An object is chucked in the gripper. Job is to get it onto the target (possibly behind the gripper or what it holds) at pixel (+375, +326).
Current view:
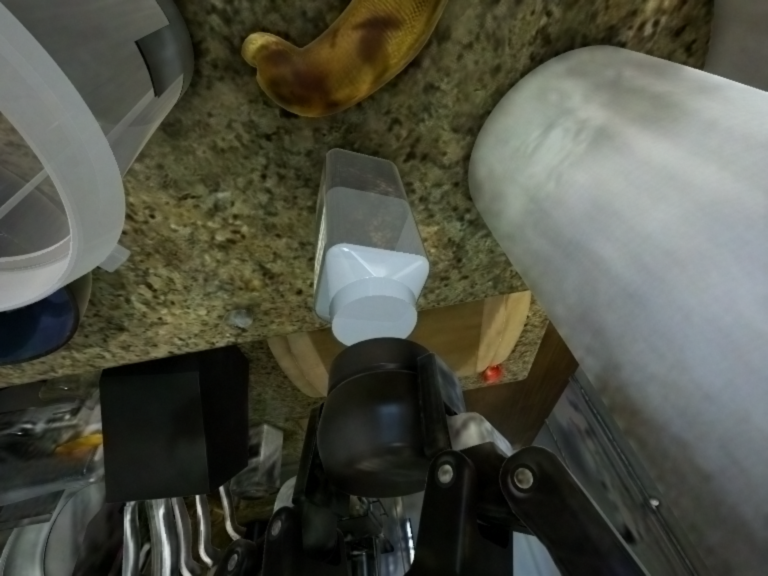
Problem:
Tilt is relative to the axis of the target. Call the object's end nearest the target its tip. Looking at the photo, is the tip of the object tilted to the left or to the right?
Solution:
To the right.

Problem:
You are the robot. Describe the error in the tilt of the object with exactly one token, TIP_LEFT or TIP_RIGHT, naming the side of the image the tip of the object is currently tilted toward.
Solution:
TIP_RIGHT

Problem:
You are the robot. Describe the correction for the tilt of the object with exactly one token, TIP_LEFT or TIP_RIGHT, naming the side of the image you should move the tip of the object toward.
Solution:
TIP_LEFT

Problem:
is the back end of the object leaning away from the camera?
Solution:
no

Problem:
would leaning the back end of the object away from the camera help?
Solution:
yes

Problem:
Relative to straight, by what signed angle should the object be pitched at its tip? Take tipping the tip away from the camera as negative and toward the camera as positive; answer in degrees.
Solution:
+4°

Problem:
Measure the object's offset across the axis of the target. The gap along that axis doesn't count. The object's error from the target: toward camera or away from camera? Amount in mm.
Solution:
Away from camera, 4.5 mm.

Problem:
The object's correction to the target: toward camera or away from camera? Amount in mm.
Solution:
Toward camera, 4.5 mm.

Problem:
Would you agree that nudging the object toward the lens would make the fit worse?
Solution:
No
